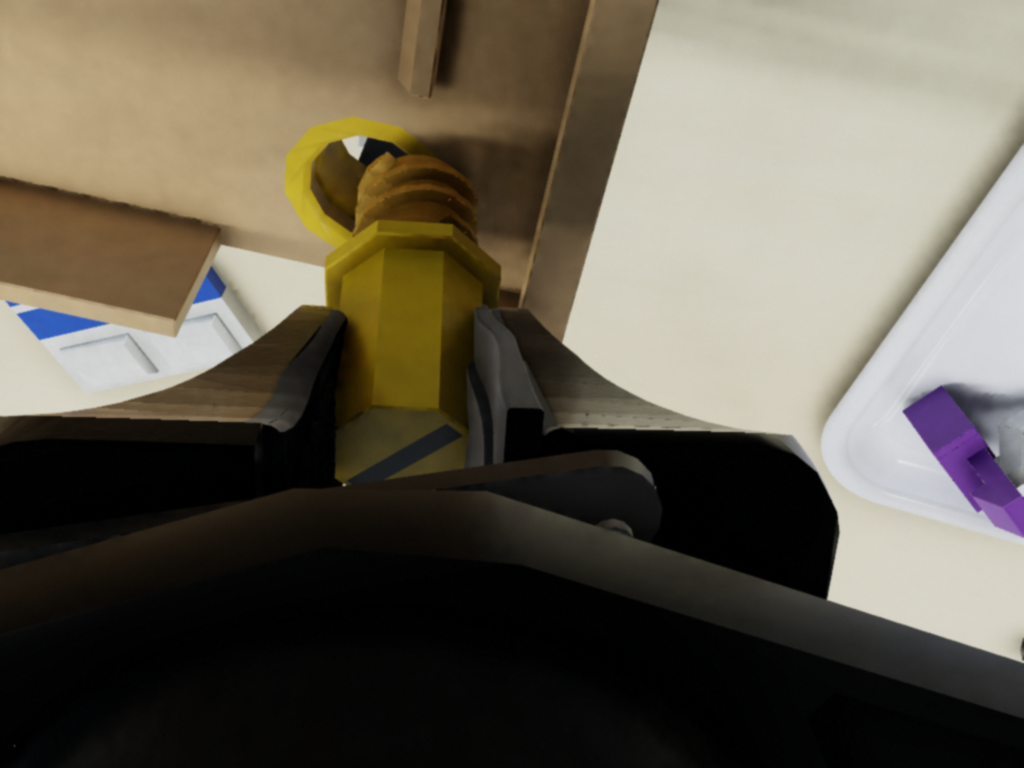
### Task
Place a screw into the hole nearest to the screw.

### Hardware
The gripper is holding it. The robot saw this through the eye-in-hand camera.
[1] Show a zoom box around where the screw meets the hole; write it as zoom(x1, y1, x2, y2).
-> zoom(140, 30, 640, 530)
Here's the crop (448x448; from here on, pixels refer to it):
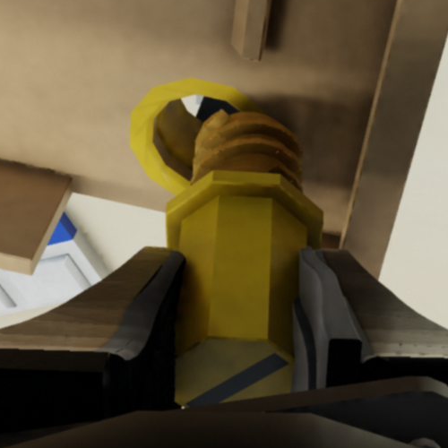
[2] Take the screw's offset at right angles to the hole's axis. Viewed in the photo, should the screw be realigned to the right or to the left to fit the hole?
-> Left
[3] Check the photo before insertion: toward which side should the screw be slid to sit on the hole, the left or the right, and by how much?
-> The left, 7 mm
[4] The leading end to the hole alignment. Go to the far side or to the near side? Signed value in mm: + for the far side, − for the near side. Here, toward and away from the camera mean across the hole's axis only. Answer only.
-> 7
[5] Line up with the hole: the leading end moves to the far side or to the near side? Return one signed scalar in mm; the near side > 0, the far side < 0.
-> -7
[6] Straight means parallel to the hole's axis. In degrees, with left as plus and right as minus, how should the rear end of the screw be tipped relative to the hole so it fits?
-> +9°
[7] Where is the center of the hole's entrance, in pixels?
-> (205, 145)
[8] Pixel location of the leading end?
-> (249, 143)
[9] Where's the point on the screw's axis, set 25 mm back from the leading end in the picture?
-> (243, 246)
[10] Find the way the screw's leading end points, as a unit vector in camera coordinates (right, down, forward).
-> [-0.02, -0.74, 0.67]
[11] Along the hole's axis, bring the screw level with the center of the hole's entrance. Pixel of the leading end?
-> (253, 131)
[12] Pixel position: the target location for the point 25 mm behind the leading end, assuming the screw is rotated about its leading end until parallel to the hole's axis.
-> (218, 240)
